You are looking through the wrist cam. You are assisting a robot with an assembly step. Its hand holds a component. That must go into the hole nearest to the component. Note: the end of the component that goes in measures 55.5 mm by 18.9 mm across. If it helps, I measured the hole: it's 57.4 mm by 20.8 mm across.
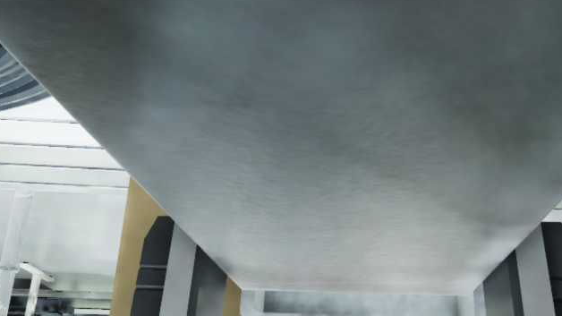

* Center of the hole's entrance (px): x=362, y=275
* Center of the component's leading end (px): x=352, y=254
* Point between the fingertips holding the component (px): x=351, y=219
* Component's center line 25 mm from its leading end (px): x=347, y=226
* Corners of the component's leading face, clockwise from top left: x=246, y=216, x=466, y=218, x=471, y=296, x=240, y=290
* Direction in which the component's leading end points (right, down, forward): [0.15, 0.39, 0.91]
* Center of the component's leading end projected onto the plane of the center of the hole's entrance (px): x=351, y=268

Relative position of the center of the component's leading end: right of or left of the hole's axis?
Left

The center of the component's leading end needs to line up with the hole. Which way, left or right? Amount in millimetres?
2.9 mm right

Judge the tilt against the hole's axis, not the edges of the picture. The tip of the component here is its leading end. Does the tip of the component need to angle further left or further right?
Further left

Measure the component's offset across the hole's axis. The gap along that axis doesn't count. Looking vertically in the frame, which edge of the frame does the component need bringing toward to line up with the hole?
The bottom edge

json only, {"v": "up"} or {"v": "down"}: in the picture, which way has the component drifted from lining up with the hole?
{"v": "up"}
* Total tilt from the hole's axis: 4°
